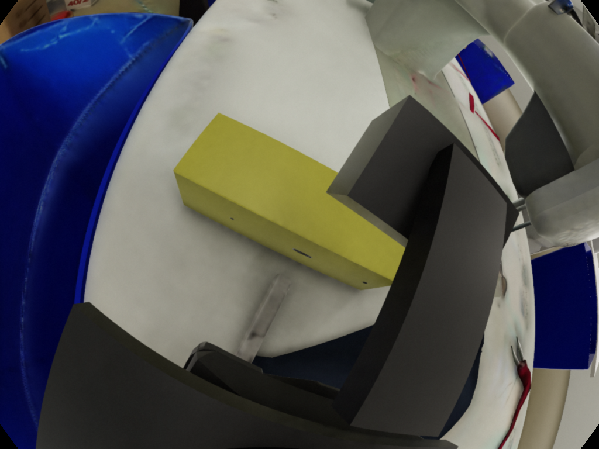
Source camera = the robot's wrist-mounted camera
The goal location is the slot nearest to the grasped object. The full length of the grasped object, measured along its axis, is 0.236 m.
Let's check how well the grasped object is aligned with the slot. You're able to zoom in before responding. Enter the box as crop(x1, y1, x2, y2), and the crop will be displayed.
crop(240, 230, 350, 340)
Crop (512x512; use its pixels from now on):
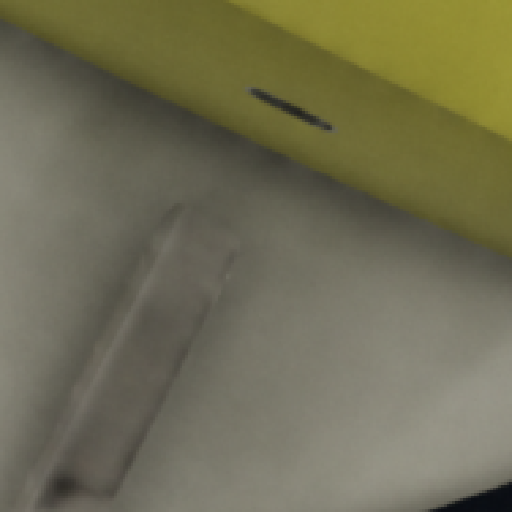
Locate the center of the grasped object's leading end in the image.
[208, 221]
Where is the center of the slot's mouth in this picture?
[290, 109]
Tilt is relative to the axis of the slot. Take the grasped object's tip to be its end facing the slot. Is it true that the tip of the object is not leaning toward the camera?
Yes
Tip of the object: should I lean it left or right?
Left.
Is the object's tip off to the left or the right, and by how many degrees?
The right, 4°
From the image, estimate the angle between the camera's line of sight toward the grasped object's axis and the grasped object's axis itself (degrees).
74
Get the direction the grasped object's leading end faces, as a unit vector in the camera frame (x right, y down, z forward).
[0.41, -0.78, 0.48]
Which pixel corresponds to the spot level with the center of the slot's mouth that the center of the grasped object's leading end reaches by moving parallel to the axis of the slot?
[257, 102]
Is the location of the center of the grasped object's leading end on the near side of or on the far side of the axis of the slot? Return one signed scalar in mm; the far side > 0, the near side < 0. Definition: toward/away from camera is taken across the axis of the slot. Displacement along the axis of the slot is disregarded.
2.8
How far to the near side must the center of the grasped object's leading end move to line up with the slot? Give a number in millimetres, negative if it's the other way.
2.8
